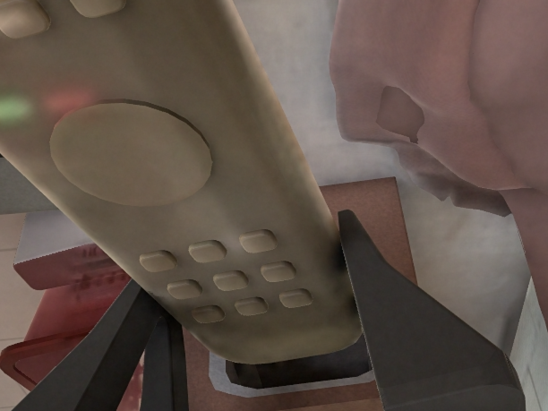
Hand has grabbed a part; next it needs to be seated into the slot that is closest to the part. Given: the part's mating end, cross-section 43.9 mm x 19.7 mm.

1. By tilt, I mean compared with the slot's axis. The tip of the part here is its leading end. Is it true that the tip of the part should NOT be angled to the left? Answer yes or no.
no

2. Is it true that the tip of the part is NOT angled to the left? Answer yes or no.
yes

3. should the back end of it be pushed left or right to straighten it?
right

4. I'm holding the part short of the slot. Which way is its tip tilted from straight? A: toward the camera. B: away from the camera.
B

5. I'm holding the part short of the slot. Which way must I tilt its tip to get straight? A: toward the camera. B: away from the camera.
A

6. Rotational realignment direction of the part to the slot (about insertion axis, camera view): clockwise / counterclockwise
counterclockwise

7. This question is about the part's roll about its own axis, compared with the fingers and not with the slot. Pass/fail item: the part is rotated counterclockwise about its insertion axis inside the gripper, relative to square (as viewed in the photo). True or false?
False

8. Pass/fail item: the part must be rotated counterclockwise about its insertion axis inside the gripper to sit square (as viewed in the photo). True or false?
True

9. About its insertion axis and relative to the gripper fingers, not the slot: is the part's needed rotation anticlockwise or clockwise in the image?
anticlockwise
